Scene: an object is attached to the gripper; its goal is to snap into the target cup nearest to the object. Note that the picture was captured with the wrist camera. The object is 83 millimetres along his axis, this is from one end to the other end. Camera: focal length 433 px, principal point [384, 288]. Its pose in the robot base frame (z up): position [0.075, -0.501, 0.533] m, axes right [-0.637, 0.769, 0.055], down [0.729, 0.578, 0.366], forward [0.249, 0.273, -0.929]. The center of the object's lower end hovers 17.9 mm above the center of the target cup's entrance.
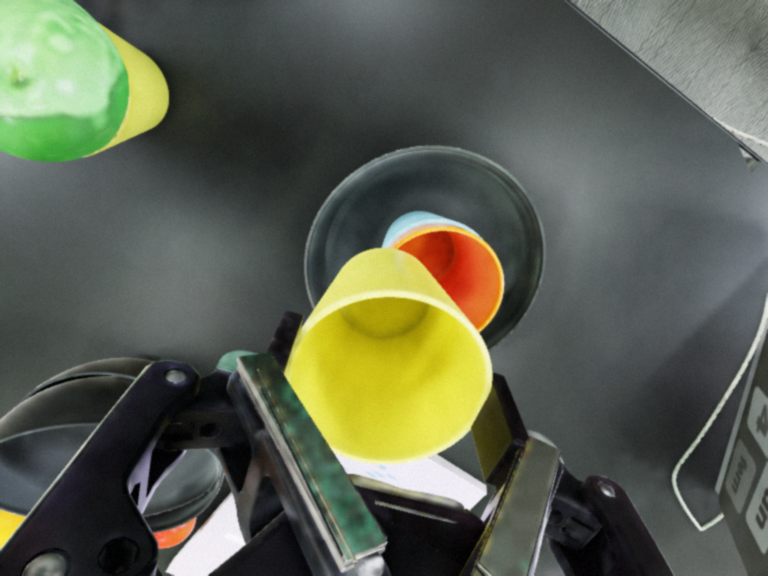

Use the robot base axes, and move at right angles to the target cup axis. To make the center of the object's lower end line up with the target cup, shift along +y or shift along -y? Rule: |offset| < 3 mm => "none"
+y
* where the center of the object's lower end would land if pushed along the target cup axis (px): [382, 282]
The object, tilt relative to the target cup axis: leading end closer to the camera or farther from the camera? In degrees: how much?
1° closer
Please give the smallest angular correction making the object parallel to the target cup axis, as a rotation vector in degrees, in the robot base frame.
[0, -3, 0]
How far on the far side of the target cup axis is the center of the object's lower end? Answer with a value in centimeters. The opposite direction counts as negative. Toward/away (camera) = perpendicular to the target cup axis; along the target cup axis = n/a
-1.6
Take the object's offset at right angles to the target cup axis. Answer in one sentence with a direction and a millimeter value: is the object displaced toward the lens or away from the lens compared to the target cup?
It is displaced 16 mm toward the lens.
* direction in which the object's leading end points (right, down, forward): [-0.02, -0.40, 0.92]
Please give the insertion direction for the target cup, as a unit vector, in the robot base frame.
[0.00, 0.00, -1.00]
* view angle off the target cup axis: 24°
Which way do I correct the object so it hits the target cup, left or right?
right
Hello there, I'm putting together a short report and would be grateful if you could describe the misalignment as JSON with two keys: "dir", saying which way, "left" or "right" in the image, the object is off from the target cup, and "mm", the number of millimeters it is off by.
{"dir": "left", "mm": 31}
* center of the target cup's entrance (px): [439, 291]
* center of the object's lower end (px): [383, 294]
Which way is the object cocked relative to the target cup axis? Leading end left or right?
right
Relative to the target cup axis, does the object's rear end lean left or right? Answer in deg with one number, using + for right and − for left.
-2
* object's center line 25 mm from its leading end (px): [384, 315]
